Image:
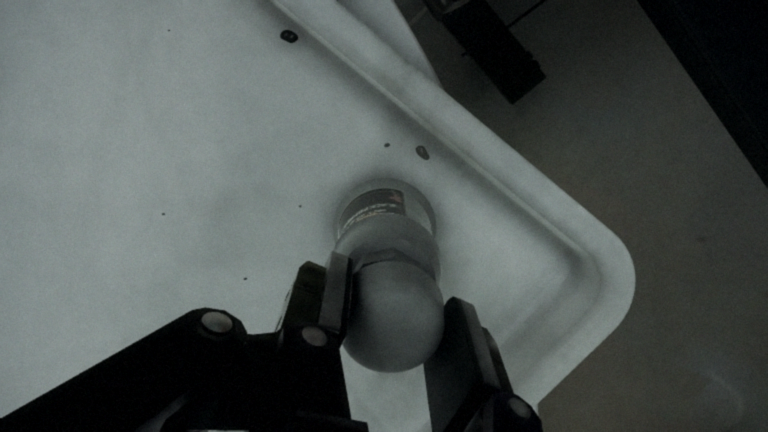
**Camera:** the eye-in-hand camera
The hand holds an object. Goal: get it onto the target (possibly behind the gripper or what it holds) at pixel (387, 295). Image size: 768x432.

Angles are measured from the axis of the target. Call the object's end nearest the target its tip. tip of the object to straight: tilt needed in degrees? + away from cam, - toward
+4°
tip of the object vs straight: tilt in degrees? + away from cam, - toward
-4°
